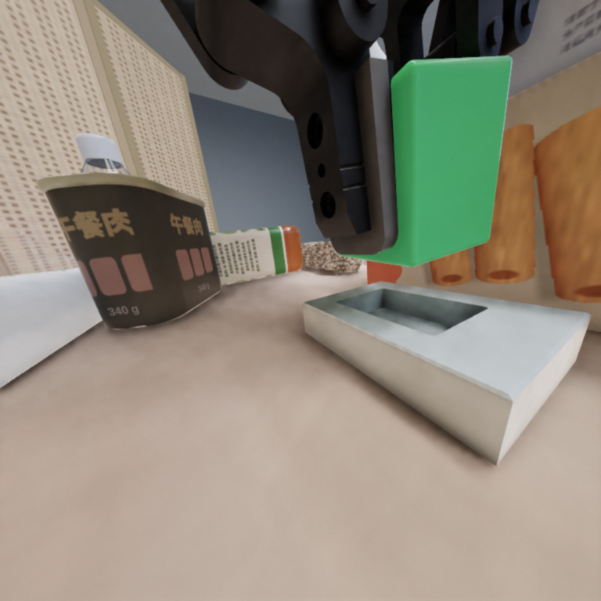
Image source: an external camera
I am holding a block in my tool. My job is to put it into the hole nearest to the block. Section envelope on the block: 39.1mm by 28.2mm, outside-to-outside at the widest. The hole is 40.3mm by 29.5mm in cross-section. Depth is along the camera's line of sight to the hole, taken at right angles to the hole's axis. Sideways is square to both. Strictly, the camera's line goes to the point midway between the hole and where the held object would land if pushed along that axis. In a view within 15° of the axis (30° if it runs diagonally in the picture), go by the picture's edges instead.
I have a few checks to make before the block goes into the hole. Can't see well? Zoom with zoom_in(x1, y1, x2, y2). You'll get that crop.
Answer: zoom_in(230, 70, 590, 430)
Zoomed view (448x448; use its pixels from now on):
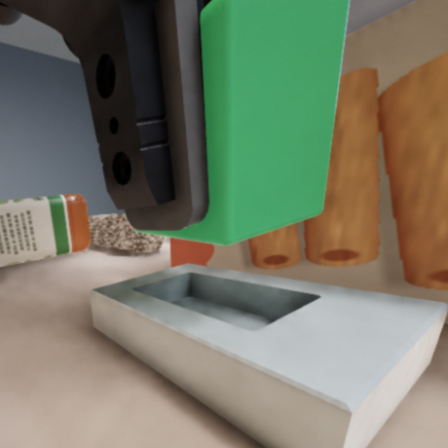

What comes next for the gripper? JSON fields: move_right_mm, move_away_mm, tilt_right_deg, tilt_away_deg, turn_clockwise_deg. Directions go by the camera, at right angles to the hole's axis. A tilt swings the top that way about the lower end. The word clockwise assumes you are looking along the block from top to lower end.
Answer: {"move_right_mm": 1.3, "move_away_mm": -3.2, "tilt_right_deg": 4, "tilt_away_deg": 6, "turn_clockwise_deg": -10}

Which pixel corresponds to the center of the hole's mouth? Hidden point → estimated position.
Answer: (212, 292)

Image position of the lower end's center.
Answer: (209, 225)

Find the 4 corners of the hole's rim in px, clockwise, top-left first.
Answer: (130, 289), (190, 271), (323, 296), (255, 332)

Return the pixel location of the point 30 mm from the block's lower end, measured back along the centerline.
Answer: (205, 102)

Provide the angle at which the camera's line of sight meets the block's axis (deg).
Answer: 78°

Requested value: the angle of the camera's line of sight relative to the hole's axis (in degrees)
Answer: 71°

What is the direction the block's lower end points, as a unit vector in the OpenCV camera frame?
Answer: [0.21, 0.91, 0.36]

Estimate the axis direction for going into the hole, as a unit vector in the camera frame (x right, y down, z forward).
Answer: [0.11, 0.95, 0.29]

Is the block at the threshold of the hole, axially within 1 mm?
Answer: No

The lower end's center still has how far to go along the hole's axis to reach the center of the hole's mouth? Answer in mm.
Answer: 19.0 mm

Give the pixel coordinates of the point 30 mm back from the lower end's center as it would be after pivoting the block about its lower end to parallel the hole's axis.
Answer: (214, 103)

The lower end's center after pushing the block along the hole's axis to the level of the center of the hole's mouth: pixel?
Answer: (207, 288)

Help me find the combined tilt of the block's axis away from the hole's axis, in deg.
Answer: 7°

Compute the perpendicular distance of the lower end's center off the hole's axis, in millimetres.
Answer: 3.5 mm
